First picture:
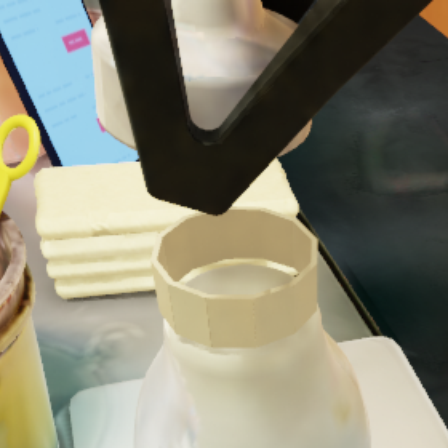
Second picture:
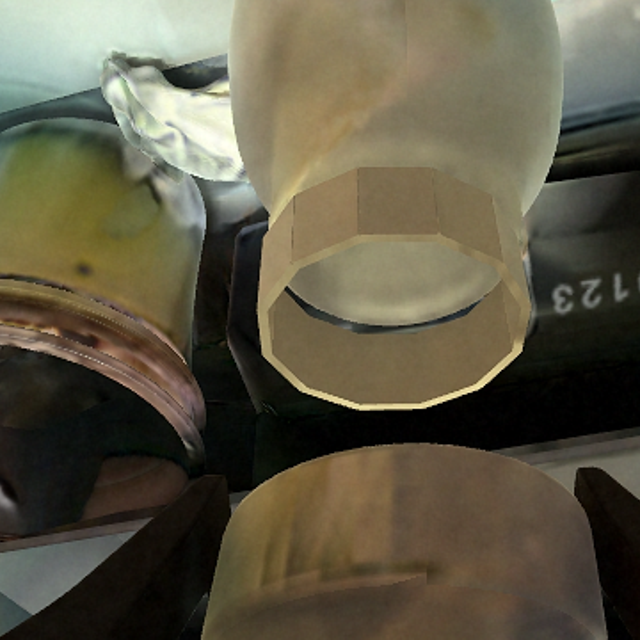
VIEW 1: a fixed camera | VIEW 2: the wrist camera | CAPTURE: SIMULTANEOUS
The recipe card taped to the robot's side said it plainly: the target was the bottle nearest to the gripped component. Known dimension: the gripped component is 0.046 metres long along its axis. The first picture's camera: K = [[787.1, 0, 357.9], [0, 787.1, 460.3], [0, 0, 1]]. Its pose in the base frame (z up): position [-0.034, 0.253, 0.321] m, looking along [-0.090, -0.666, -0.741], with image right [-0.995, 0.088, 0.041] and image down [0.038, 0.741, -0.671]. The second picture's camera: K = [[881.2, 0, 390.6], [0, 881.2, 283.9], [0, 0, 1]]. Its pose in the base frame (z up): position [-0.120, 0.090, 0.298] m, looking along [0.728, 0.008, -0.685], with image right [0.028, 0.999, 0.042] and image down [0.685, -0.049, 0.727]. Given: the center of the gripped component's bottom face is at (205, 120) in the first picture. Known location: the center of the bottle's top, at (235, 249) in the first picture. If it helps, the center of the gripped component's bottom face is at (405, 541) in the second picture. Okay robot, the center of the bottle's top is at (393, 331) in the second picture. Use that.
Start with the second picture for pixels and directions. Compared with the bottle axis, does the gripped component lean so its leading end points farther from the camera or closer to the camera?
farther
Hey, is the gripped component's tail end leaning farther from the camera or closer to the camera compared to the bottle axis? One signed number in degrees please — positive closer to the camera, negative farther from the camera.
+5
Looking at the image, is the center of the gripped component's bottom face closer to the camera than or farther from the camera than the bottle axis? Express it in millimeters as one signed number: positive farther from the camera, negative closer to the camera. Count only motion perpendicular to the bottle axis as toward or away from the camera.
+3.9
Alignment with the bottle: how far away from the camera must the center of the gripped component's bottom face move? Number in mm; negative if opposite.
-3.9
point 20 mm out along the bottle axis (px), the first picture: (228, 168)
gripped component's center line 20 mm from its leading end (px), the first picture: (204, 14)
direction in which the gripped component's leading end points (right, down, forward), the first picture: [-0.13, 0.69, 0.71]
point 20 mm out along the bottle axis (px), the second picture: (400, 452)
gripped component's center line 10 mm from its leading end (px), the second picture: (408, 619)
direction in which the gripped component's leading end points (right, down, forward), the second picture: [-0.02, -0.66, 0.75]
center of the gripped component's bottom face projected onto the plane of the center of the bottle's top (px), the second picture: (394, 348)
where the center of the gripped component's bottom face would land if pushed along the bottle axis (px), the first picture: (218, 249)
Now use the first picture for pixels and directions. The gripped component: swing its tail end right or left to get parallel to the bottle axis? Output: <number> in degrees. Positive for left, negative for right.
+5
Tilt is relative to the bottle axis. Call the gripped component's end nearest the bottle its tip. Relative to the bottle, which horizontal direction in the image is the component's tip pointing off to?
Left
